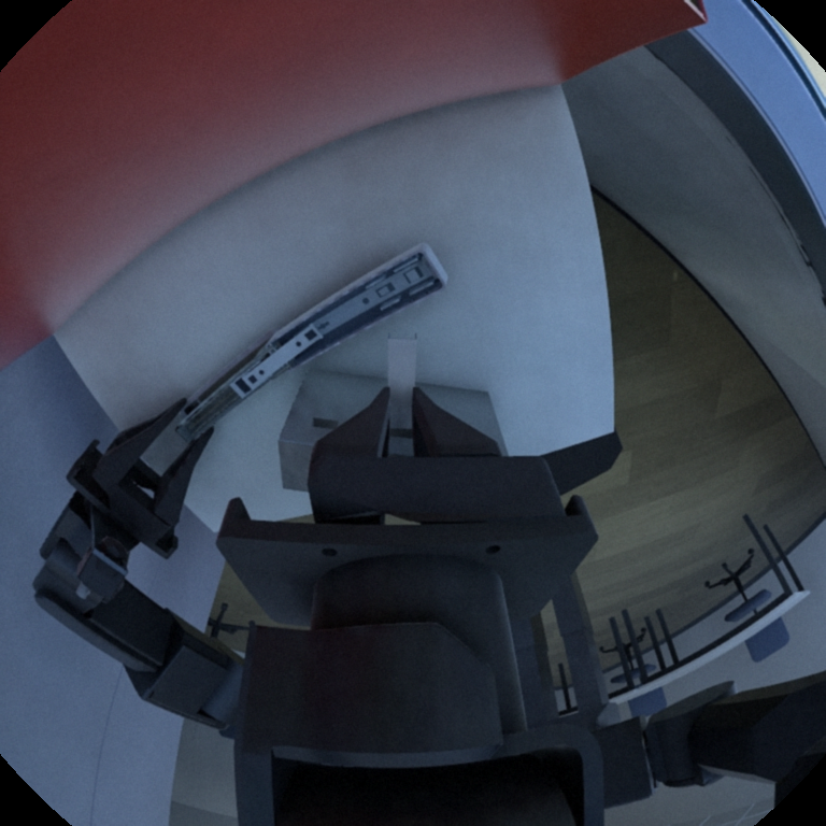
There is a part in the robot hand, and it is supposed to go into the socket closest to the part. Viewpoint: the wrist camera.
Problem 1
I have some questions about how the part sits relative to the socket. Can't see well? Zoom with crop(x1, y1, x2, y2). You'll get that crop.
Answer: crop(330, 340, 460, 470)
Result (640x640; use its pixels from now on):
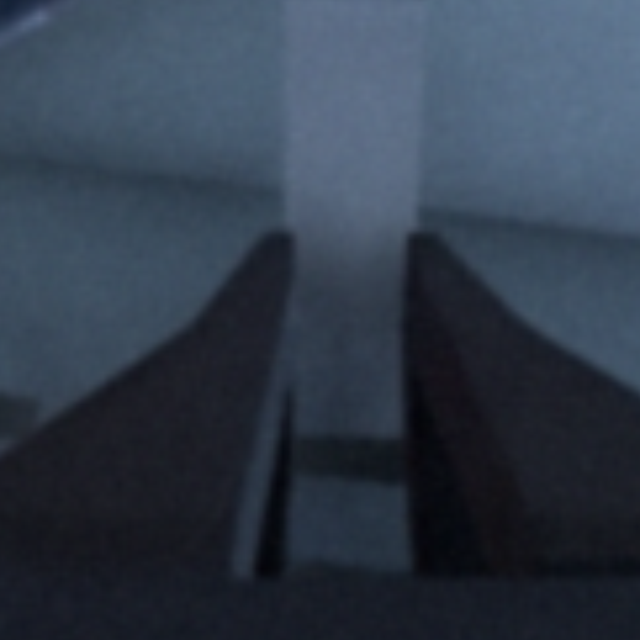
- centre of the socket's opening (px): (342, 456)
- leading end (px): (346, 417)
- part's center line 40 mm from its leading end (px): (353, 86)
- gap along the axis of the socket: 3.9 mm
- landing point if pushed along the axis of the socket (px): (341, 445)

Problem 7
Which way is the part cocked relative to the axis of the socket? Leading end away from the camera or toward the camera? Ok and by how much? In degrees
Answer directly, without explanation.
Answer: away, 1°

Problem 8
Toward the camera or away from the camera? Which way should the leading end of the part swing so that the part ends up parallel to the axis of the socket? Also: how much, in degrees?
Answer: toward, 1°

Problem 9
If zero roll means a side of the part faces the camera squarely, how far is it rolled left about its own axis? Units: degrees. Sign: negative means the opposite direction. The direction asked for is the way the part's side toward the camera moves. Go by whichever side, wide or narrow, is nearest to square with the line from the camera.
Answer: 0

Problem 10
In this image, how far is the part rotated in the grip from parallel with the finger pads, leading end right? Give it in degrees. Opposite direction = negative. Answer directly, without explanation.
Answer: 0

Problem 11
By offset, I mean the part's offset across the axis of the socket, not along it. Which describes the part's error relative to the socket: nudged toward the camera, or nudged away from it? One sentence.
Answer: It's nudged away from the camera.

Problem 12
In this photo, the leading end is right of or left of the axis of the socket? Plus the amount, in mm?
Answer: left, 0.3 mm

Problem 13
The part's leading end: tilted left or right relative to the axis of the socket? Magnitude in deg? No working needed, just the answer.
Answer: right, 7°
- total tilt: 7°
